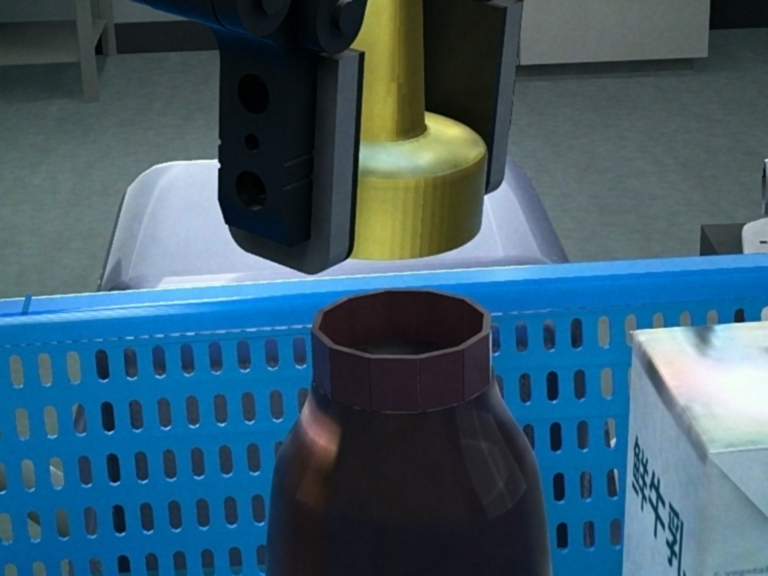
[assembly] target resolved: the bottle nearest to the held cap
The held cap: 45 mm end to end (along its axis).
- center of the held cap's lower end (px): x=369, y=217
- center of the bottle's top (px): x=401, y=321
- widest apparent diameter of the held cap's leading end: 225 px
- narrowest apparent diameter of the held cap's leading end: 82 px
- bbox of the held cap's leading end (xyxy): [256, 178, 481, 261]
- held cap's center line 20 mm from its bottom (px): x=375, y=109
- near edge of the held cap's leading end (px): x=369, y=261
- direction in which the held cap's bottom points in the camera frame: [-0.05, 0.91, 0.40]
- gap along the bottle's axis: 2.37 cm
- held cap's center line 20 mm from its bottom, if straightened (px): x=365, y=108
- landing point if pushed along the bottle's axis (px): x=373, y=339
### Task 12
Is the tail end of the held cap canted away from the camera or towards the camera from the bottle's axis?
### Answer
towards
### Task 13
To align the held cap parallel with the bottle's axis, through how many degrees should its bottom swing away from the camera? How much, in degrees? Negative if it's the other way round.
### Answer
-2.0
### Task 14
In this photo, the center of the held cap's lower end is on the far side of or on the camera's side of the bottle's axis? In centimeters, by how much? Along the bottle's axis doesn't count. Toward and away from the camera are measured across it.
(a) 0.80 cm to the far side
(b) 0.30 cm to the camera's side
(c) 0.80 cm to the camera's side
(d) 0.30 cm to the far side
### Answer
c
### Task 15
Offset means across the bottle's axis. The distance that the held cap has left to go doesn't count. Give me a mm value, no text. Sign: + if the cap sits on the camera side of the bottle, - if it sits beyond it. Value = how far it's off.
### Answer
8.0
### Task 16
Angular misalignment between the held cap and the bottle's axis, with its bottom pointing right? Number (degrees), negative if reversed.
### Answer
-4.7
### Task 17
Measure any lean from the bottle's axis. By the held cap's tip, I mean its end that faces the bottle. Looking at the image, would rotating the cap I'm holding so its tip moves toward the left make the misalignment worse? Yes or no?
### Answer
Yes
